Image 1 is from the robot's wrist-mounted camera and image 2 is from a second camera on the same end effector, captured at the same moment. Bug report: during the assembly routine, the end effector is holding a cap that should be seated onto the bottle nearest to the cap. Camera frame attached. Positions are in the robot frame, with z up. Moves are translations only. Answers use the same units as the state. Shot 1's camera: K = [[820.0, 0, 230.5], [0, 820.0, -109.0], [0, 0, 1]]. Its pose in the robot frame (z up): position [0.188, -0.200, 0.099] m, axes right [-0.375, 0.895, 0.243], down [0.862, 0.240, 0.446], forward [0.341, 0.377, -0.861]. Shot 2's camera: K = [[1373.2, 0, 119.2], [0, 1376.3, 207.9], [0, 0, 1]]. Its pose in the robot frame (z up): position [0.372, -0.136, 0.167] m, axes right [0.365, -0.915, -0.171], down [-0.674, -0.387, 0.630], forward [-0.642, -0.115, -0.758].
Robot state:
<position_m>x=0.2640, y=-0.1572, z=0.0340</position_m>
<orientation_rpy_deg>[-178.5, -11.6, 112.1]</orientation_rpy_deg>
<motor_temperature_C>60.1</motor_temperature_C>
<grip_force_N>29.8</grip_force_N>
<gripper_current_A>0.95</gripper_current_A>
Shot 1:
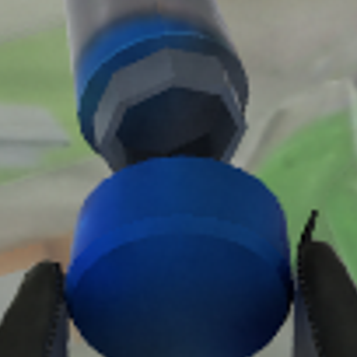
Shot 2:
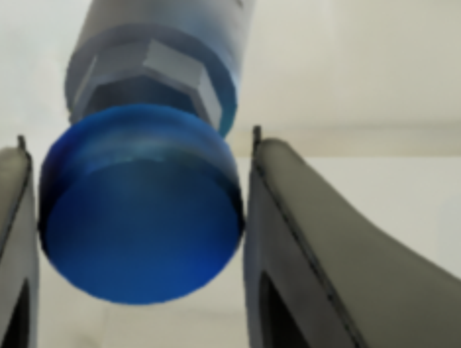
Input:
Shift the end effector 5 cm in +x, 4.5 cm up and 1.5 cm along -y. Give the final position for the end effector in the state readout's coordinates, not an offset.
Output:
x=0.3140, y=-0.1722, z=0.0790
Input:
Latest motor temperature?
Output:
60.1 C
